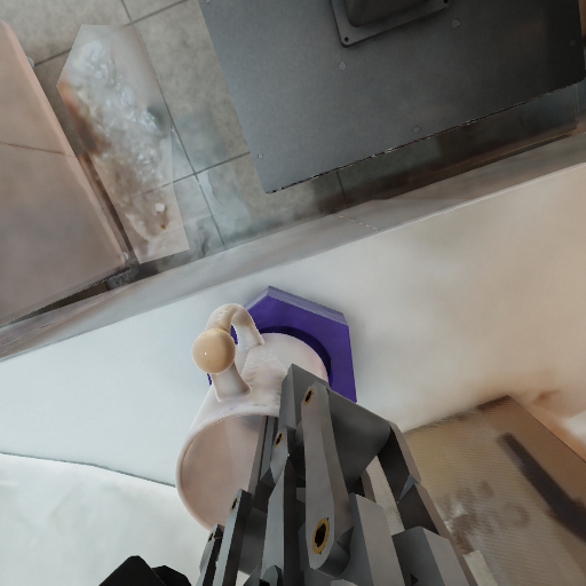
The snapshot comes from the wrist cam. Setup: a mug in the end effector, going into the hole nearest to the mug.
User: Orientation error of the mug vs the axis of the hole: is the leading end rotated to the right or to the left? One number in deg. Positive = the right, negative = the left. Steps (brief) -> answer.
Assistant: Leading end at x=273, y=381
30 mm back along its center line: x=270, y=404
If it were straight, that would be at x=271, y=404
The difference has a component of 1.0 px to the left
At about 1.49 px/mm, that's 1.0 / 1.49 = 0.7 mm
Its back end leans asin(0.7 / 30) = 1° that way, so its leading end points to the right
Final answer: 1

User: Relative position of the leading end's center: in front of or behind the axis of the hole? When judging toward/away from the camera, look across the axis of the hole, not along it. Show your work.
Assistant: Leading end at x=273, y=381, hole at x=280, y=375
Gap along the axis ≈ 17.7 mm
Pushed straight in, it lands at x=274, y=370
Its miss has a component of 4.3 px toward the viewer
Scale that way ≈ 1.12 px/mm
Offset = 4.3 / 1.12 = 3.8 mm
Final answer: In front

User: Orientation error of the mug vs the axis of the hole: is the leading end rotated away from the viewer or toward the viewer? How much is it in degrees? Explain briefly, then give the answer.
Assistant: Leading end at x=273, y=381
30 mm back along its center line: x=270, y=404
If it were straight, that would be at x=271, y=404
The difference has a component of 0.0 px toward the viewer
At about 1.31 px/mm, that's 0.0 / 1.31 = 0.0 mm
Its back end leans asin(0.0 / 30) = 0° that way
Final answer: 0 degrees

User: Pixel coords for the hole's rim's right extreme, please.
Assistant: x=332, y=379

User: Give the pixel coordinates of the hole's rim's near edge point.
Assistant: x=285, y=326

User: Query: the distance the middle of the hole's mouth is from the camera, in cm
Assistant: 28.5 cm
